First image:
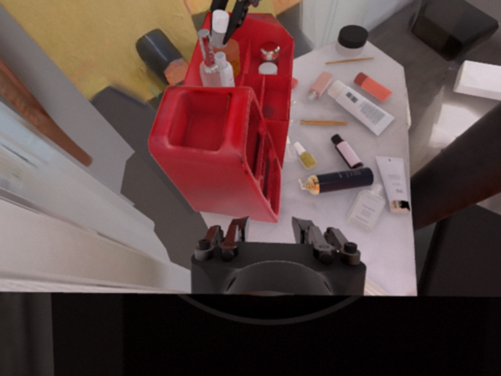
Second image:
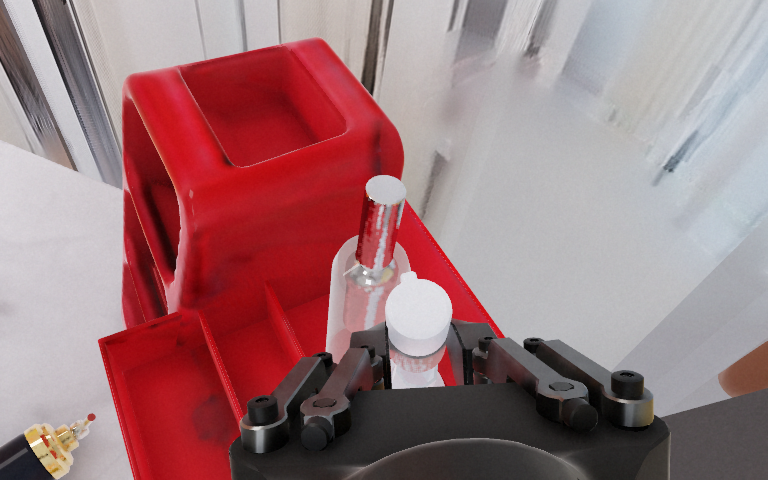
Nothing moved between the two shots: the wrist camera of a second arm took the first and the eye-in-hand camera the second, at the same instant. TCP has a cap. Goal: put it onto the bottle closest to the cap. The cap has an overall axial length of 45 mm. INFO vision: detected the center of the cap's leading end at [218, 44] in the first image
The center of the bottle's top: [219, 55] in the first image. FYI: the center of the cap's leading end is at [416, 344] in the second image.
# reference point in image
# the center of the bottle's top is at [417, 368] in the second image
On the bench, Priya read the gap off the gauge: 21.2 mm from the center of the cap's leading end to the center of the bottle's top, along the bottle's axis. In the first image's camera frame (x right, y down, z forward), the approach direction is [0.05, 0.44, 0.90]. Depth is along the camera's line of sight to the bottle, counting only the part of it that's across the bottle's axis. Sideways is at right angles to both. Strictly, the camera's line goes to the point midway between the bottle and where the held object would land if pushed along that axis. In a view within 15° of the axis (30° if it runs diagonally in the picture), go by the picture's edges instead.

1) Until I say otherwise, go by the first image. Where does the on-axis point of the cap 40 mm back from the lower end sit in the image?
[220, 17]
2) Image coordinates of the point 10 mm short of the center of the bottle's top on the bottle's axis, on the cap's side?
[218, 49]
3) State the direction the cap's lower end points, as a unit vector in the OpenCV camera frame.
[-0.18, 0.49, 0.85]
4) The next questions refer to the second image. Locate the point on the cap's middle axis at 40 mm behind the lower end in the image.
[418, 312]
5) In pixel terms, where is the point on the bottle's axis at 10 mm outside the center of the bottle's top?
[420, 358]
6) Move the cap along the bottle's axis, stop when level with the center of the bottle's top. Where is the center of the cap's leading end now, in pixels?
[408, 366]
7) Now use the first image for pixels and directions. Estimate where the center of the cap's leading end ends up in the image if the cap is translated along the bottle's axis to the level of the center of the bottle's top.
[220, 56]
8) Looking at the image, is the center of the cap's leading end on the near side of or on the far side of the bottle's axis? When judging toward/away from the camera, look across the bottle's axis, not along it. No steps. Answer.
Near side
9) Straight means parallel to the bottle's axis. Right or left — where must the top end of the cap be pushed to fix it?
It must be pushed to the left.
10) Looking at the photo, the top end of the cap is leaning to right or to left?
right
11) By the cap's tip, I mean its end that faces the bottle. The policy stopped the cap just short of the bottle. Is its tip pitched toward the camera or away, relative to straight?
Its tip is pitched toward the camera.
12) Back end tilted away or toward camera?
away
